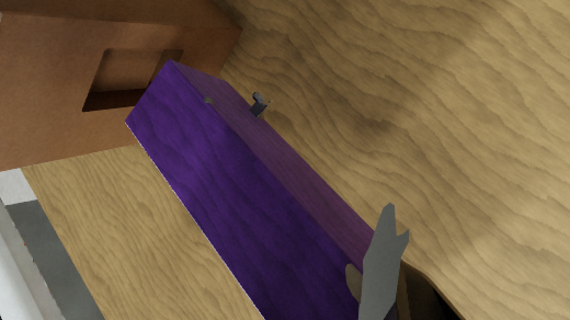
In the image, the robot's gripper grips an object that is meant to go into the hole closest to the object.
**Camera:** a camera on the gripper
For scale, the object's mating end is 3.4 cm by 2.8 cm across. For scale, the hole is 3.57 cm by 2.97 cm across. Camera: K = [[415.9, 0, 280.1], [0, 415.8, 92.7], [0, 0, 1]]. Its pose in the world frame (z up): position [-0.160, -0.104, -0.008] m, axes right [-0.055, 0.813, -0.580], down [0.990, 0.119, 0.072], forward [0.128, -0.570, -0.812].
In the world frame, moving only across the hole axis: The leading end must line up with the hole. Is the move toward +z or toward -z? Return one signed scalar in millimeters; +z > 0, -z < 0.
+4.9
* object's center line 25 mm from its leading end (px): x=215, y=142

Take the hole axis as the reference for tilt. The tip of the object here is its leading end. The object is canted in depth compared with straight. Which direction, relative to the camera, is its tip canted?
Away from the camera

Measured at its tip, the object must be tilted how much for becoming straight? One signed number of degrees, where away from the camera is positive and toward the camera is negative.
-6.4°

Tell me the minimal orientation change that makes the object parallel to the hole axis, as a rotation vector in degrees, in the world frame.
[-4, 3, -4]
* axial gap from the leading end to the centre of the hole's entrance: 19.9 mm
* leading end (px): x=178, y=99
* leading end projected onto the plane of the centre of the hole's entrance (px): x=151, y=67

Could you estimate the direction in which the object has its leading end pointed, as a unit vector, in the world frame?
[-0.48, -0.87, -0.09]

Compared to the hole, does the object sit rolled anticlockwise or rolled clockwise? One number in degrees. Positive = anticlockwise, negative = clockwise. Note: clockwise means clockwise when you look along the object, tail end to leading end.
-16.5

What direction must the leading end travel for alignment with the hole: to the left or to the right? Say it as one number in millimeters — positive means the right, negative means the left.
-7.7
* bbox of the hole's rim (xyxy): [80, 48, 184, 112]
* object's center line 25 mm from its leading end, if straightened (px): x=217, y=144
